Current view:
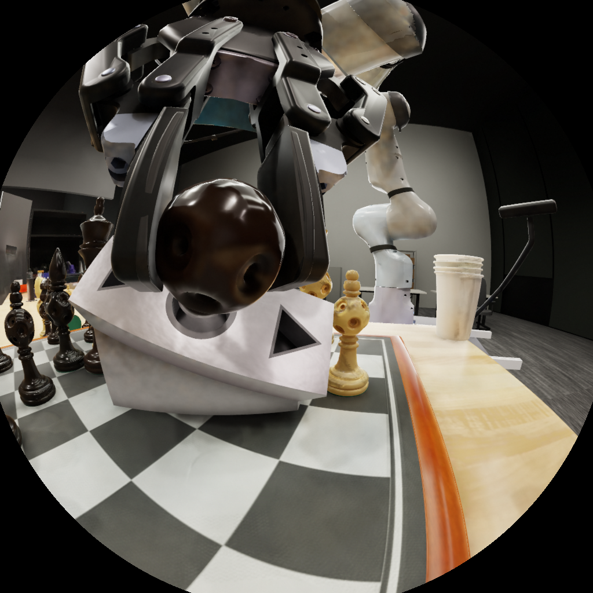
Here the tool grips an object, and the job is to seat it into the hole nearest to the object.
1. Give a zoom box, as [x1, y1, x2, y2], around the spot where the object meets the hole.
[50, 160, 340, 450]
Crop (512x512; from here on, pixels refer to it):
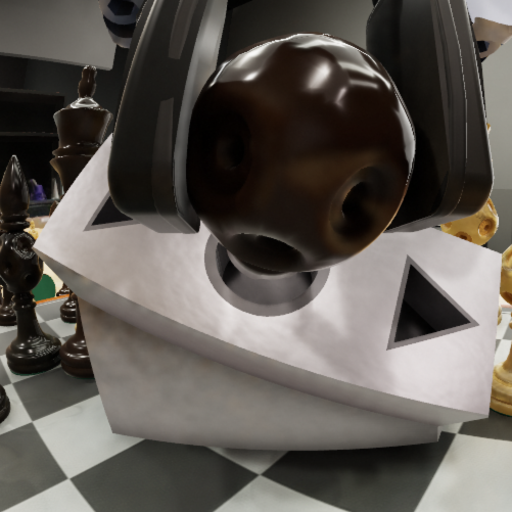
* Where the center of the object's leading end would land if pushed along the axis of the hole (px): [267, 262]
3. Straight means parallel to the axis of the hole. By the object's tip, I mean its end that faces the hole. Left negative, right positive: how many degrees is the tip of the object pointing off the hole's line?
-5.8°
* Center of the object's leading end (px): [268, 238]
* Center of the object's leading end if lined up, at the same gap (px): [268, 230]
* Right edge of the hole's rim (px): [320, 256]
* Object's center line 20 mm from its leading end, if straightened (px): [272, 168]
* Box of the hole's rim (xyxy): [215, 209, 319, 304]
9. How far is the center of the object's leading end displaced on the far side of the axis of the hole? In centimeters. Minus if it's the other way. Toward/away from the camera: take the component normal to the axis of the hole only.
-0.17
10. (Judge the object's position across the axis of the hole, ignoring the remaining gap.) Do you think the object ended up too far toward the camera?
Yes
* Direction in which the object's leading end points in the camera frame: [-0.50, 0.32, 0.80]
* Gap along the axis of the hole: 0.96 cm
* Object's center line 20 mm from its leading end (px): [285, 191]
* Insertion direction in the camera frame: [-0.39, 0.48, 0.79]
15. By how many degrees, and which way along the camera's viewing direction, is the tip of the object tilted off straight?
10.0° away from the camera
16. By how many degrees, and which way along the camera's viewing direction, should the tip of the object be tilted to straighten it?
10.0° toward the camera
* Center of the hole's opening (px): [267, 254]
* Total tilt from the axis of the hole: 11.5°
